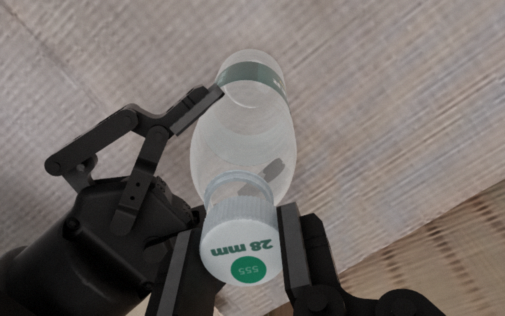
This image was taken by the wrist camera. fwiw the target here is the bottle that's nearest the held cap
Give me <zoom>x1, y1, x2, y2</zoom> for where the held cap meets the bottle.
<zoom>130, 110, 320, 300</zoom>
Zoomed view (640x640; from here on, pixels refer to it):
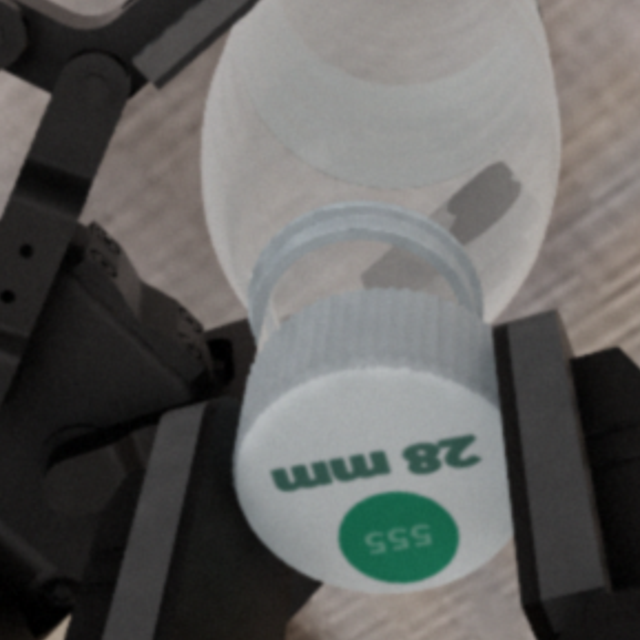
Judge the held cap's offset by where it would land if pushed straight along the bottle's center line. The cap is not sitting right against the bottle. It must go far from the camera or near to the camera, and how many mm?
Far from the camera, by 8.6 mm.
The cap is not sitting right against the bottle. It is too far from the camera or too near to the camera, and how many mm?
Too near to the camera, by 8.6 mm.
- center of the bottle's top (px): (358, 381)
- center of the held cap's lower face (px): (386, 405)
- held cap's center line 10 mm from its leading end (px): (383, 465)
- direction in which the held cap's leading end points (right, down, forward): [0.02, -0.44, 0.90]
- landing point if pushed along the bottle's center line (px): (393, 326)
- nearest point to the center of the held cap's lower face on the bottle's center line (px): (348, 463)
